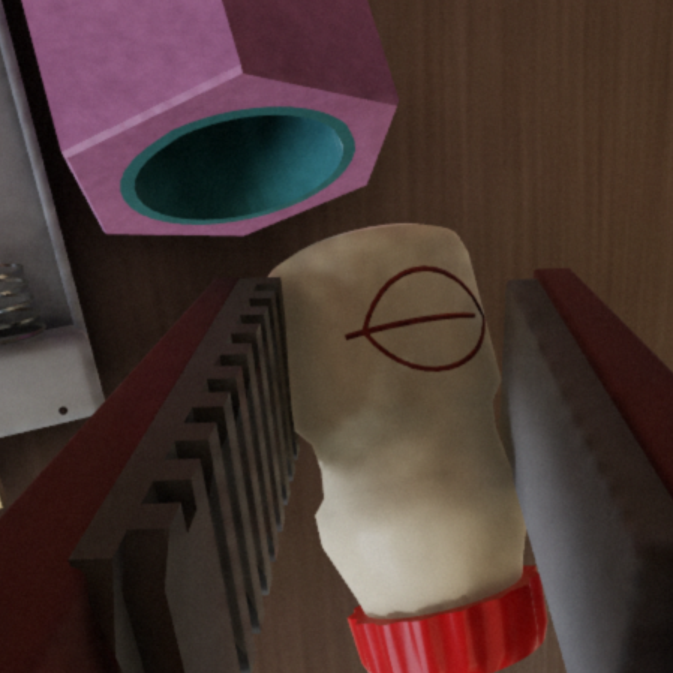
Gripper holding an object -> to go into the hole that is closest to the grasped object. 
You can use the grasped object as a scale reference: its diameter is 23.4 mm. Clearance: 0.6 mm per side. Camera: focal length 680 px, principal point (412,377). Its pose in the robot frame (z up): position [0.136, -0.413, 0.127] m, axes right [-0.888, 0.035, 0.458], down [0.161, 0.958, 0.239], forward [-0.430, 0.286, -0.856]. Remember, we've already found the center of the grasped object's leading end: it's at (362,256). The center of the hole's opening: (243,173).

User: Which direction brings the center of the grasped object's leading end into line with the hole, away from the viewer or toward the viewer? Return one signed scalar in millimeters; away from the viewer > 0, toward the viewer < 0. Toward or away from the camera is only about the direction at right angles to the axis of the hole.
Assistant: 2.4

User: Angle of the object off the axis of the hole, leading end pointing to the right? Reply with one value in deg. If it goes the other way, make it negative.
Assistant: 3

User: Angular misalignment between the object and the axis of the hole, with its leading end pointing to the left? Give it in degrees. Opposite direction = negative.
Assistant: -3

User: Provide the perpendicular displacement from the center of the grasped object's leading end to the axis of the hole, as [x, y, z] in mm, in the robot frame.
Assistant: [8.8, 3.2, -5.1]

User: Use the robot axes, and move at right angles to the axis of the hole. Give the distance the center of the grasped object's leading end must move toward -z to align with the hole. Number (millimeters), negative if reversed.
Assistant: 5.1

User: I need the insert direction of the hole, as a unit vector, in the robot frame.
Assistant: [0.06, -0.89, -0.44]

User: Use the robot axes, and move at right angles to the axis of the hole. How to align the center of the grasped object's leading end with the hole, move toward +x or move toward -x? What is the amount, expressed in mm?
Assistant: 8.8 mm +x

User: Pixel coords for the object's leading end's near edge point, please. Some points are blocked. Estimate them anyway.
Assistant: (360,221)

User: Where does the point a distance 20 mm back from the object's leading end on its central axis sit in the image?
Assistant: (404,429)

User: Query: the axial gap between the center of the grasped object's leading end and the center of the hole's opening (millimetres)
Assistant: 14.1

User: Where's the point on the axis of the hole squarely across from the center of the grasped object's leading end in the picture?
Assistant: (276,286)

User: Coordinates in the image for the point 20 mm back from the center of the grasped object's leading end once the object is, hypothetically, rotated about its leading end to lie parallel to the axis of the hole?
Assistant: (414,426)

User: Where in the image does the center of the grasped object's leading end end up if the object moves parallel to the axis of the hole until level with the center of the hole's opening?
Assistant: (327,142)

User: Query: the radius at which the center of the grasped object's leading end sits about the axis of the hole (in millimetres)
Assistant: 10.6
